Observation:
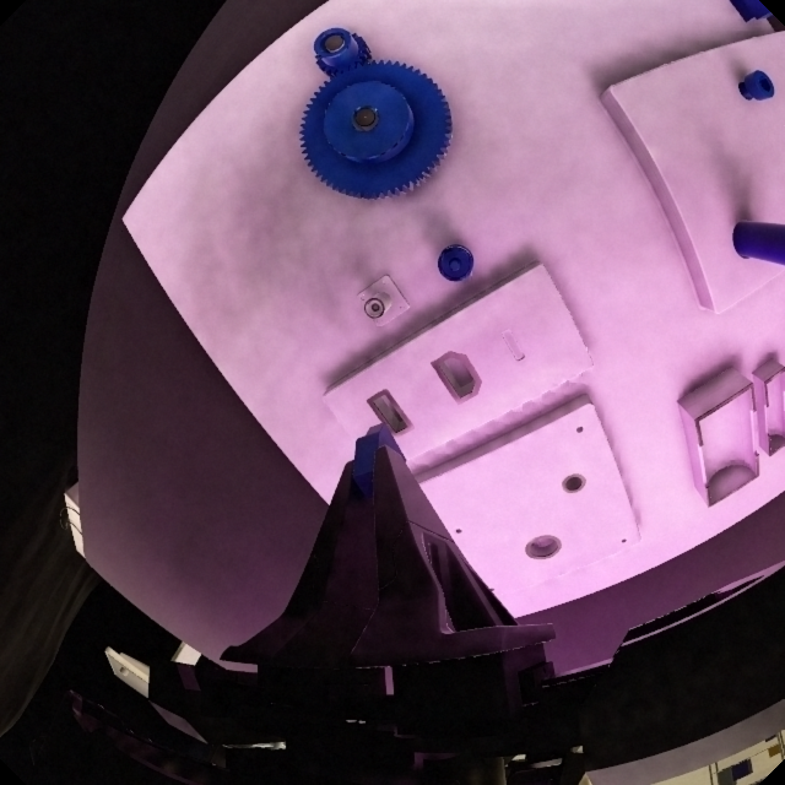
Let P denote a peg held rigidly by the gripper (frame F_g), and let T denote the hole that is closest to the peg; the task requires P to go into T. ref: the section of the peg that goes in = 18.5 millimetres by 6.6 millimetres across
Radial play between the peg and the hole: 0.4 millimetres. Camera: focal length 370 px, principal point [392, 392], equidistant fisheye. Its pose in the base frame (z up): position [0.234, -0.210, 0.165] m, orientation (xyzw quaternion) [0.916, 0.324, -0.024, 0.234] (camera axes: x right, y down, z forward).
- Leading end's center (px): [388, 444]
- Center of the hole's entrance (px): [390, 414]
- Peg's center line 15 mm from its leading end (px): [379, 466]
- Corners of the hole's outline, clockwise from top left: [372, 401], [385, 394], [408, 427], [395, 433]
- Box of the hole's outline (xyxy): [372, 394, 408, 433]
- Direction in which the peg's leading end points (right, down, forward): [0.20, -0.40, 0.89]
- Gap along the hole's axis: 32 mm
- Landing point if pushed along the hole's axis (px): [402, 406]
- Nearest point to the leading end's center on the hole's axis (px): [374, 452]
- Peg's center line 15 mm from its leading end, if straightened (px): [379, 466]

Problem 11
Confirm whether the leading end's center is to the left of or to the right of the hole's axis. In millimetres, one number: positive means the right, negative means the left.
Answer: 4

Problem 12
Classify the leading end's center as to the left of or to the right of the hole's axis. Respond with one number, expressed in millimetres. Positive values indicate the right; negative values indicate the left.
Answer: 4

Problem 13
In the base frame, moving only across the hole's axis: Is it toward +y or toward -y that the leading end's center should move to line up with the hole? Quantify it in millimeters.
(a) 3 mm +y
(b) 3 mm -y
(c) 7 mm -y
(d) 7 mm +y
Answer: c

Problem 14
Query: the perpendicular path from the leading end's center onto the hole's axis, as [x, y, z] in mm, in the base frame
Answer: [-1.9, -7.2, 0.0]

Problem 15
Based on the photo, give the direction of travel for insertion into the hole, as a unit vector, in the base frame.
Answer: [0.00, 0.00, -1.00]

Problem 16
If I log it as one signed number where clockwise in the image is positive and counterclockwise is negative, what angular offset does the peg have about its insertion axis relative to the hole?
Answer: 6.8°

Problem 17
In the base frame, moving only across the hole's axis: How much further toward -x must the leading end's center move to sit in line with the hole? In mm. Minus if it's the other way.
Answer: 2

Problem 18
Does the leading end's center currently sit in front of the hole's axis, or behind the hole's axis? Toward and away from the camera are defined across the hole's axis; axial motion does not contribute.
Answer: In front

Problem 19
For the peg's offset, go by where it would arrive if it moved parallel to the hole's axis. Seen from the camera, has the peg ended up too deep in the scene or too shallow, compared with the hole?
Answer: Too shallow
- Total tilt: 0.9 degrees
